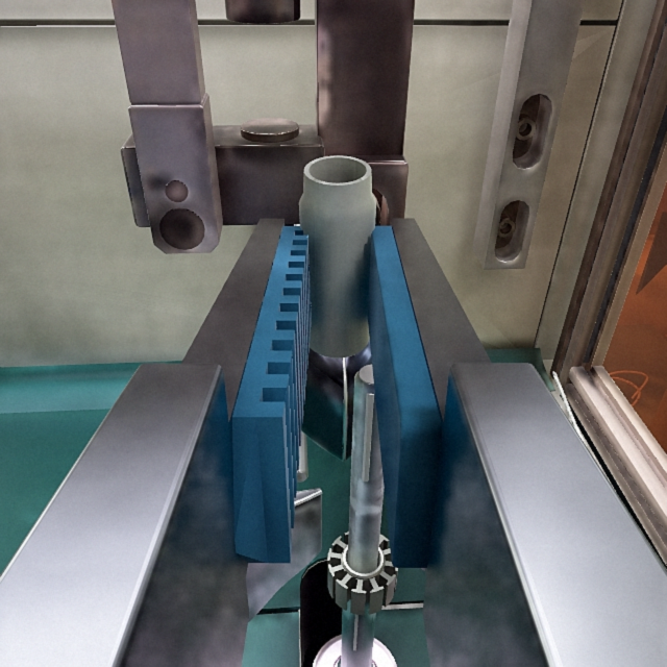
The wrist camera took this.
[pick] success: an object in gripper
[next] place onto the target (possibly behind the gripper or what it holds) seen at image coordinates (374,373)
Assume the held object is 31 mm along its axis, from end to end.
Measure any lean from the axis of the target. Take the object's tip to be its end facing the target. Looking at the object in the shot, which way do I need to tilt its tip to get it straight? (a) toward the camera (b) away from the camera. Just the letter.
a
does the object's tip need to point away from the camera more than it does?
no
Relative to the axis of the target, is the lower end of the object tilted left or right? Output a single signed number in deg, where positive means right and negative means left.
0
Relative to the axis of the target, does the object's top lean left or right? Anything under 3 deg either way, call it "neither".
neither
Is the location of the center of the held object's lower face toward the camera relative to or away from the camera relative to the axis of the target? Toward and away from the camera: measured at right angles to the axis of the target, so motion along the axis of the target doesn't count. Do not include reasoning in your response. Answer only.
toward
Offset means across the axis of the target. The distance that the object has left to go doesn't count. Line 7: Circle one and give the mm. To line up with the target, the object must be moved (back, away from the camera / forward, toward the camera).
Back, away from the camera, 4.9 mm
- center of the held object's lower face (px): (337, 337)
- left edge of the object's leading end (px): (305, 336)
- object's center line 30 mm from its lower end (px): (337, 173)
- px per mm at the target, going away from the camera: 3.4
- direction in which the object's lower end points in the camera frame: [0.00, 0.76, 0.65]
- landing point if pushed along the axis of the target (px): (336, 389)
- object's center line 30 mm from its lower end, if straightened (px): (339, 165)
